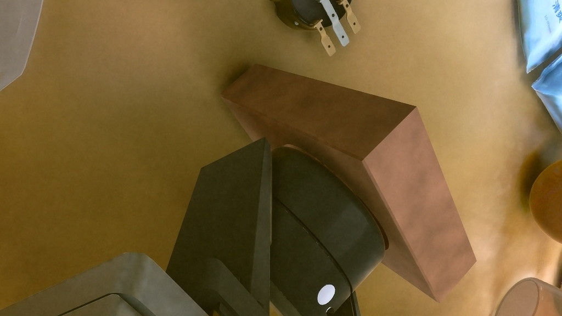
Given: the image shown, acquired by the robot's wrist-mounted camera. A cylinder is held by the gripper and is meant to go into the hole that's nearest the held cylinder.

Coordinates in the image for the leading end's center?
(329, 199)
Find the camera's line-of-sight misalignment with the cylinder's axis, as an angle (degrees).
74°
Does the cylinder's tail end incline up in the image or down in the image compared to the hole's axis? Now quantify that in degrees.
0°
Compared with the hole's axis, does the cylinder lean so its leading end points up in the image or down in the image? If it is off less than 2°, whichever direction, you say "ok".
ok
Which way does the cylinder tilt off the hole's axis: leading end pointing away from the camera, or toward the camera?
Away
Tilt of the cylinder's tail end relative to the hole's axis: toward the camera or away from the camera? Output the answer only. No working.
Toward
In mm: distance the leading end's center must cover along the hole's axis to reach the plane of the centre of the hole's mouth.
3.6 mm
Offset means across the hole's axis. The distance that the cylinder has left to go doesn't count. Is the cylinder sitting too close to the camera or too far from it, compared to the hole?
Too close
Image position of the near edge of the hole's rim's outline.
(346, 183)
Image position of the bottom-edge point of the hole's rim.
(384, 250)
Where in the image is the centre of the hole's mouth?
(332, 197)
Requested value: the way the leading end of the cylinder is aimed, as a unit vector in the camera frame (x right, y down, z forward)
[0.71, -0.65, 0.26]
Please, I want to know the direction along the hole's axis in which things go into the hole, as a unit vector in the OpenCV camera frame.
[0.71, -0.67, 0.21]
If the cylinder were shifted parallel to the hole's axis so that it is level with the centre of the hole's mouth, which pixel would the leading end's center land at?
(336, 193)
